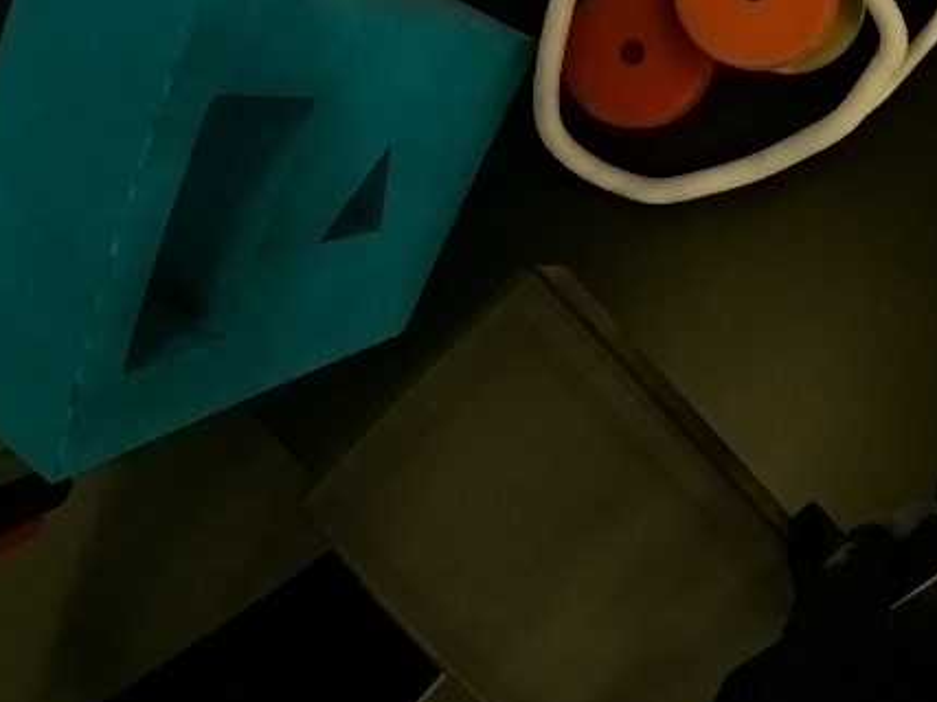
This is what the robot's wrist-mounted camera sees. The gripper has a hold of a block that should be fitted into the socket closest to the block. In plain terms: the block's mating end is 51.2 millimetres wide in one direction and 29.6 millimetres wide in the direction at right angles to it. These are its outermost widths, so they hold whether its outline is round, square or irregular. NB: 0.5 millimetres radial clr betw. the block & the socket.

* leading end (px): [427, 371]
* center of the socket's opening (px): [217, 232]
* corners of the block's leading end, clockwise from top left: [283, 493], [525, 258], [561, 261], [353, 459]
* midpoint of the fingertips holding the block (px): [707, 668]
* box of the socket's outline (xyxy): [120, 94, 319, 376]
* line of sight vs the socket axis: 59 deg
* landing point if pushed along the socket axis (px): [199, 221]
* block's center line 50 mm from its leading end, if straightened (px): [708, 547]

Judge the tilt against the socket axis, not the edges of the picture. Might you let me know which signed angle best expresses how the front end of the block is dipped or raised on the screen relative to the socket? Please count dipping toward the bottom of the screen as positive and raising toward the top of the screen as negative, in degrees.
-16°

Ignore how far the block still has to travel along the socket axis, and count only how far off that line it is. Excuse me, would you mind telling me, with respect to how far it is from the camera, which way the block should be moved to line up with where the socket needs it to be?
Farther from the camera

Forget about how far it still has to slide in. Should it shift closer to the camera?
No

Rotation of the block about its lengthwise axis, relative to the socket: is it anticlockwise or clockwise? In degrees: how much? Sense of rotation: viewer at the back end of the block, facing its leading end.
clockwise, 13 deg

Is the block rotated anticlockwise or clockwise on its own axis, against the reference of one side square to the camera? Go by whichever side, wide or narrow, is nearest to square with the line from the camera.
anticlockwise

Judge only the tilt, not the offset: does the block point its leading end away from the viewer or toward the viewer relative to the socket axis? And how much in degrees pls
toward, 9 deg

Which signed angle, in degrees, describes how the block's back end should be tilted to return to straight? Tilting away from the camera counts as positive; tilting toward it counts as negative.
-9°
